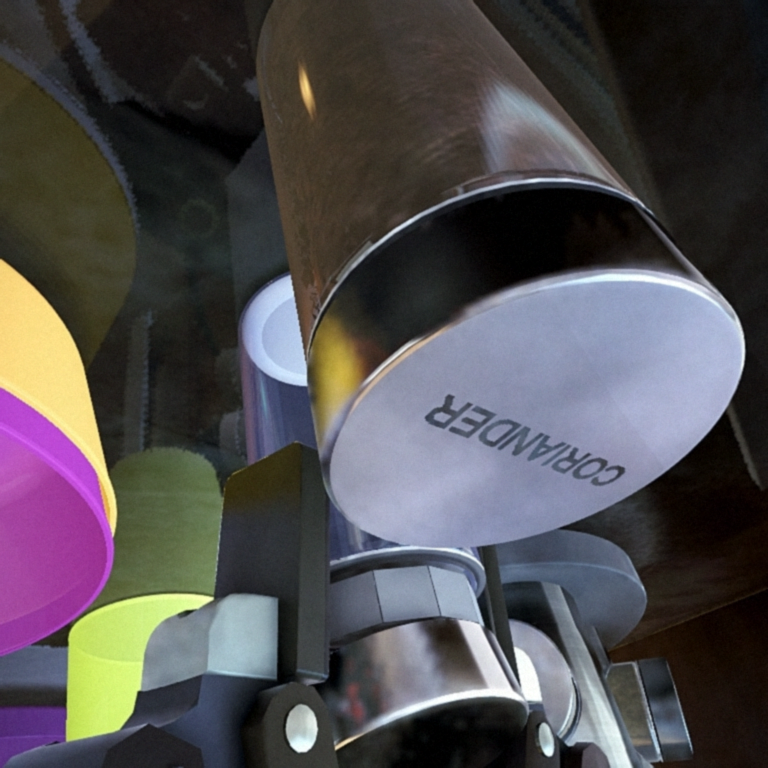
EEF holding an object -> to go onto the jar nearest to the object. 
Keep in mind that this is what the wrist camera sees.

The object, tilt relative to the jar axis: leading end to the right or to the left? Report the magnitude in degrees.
8 deg left
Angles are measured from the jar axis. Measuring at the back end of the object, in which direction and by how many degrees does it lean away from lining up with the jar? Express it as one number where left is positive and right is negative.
-8°
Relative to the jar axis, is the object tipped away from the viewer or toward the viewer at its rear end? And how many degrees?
7 deg toward
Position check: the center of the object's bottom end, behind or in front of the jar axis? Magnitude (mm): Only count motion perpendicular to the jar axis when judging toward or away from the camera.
0 mm
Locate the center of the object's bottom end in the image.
[383, 692]
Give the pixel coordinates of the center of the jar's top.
[386, 661]
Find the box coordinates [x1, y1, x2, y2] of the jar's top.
[282, 617, 488, 698]
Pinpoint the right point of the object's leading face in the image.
[496, 648]
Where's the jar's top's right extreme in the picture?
[488, 638]
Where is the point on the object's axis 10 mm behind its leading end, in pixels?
[403, 751]
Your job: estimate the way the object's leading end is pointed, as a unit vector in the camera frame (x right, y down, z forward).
[-0.32, -0.62, 0.71]
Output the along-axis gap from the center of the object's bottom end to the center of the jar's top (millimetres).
5
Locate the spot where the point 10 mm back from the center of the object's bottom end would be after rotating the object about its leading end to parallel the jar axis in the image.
[395, 756]
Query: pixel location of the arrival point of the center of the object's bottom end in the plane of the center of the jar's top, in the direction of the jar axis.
[378, 664]
